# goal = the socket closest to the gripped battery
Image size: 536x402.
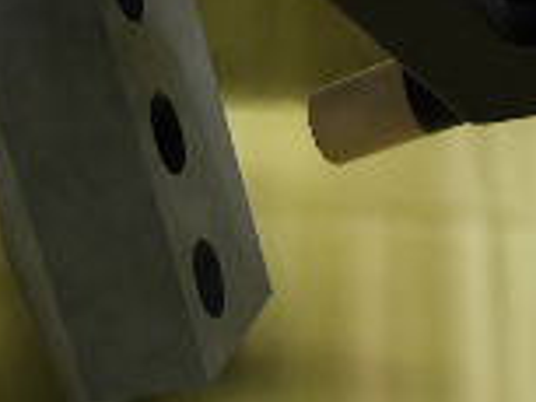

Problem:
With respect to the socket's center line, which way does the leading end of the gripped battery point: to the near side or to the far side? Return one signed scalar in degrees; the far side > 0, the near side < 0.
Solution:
9
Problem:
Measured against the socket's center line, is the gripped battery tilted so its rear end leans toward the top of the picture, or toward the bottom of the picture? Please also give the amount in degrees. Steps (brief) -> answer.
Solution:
Leading end at [324, 129]
10 mm back along its center line: [401, 101]
If it were straight, that would be at [406, 107]
The difference has a component of 7.5 px toward the top of the picture
At about 8.16 px/mm, that's 7.5 / 8.16 = 0.9 mm
Its rear end leans asin(0.9 / 10) = 5° that way, so its leading end points toward the bottom of the picture
Final answer: 5° up
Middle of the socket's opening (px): [168, 133]
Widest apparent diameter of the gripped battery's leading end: 80 px
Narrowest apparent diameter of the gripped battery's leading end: 30 px
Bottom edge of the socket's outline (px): [178, 175]
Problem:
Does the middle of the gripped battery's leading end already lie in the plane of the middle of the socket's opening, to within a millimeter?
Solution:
No
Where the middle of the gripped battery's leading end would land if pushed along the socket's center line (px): [177, 168]
